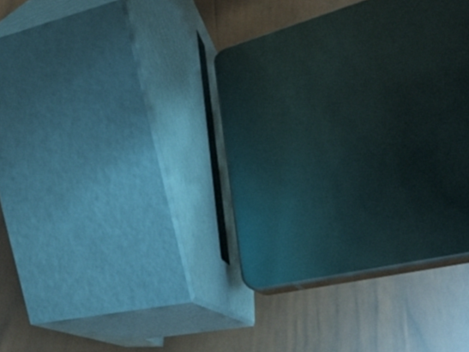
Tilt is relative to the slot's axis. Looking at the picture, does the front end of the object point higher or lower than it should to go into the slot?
lower
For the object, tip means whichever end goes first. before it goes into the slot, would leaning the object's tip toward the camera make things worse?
no
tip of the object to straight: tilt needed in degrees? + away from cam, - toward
-4°
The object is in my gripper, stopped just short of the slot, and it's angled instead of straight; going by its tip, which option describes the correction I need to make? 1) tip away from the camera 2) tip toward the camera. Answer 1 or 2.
2
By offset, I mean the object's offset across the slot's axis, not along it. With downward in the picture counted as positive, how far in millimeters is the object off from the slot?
+9 mm
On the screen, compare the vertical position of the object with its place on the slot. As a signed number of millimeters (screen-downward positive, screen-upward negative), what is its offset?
+9 mm
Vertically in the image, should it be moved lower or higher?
Higher
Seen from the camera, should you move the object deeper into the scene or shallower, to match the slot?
Deeper
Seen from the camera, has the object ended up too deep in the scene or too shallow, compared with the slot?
Too shallow
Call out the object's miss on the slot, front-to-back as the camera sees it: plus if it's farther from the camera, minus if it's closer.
-5 mm
